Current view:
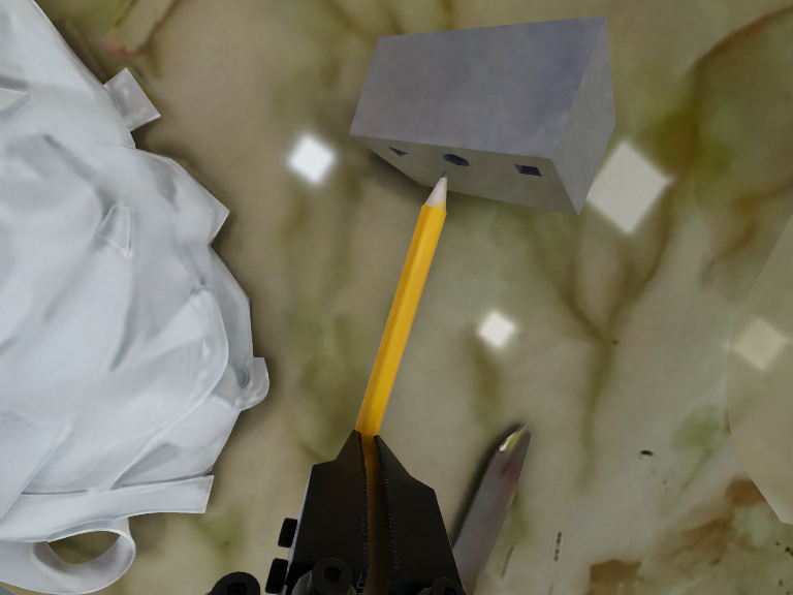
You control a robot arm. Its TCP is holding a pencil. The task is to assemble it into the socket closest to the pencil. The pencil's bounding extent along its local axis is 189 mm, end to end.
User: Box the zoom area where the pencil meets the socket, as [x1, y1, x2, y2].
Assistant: [350, 120, 510, 280]
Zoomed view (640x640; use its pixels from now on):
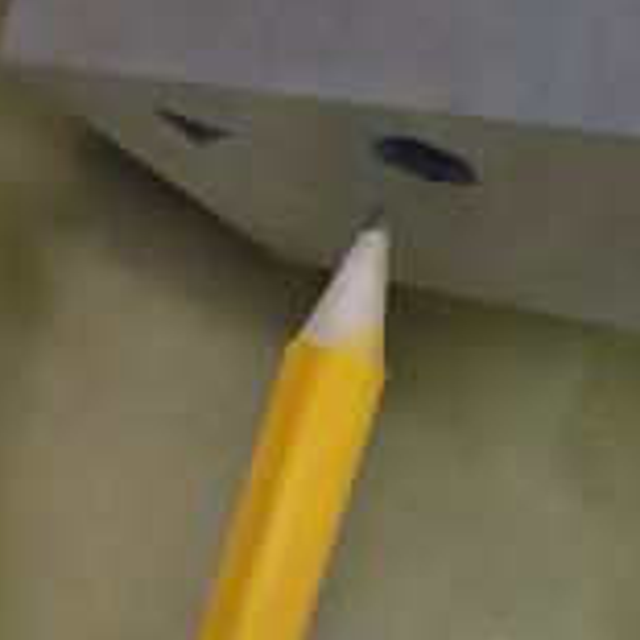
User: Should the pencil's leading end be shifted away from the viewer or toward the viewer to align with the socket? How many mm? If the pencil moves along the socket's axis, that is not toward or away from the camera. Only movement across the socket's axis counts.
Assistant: 0.7 mm away
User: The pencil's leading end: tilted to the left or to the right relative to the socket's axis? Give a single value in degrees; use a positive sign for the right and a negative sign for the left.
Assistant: -2
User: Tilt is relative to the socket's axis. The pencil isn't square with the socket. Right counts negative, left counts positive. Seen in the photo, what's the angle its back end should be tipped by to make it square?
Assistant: 2°
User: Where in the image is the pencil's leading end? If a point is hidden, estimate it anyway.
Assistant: [383, 208]
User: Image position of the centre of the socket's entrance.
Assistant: [423, 161]
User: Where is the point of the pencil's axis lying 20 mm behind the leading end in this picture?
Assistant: [304, 468]
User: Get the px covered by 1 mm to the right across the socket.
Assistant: 13.4
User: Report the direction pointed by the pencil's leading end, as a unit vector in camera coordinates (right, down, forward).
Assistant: [0.29, -0.95, -0.14]
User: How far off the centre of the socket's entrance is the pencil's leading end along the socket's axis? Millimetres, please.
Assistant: 4.3 mm
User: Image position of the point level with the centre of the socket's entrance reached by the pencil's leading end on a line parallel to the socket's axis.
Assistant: [403, 151]
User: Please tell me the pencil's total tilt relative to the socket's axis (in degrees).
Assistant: 3
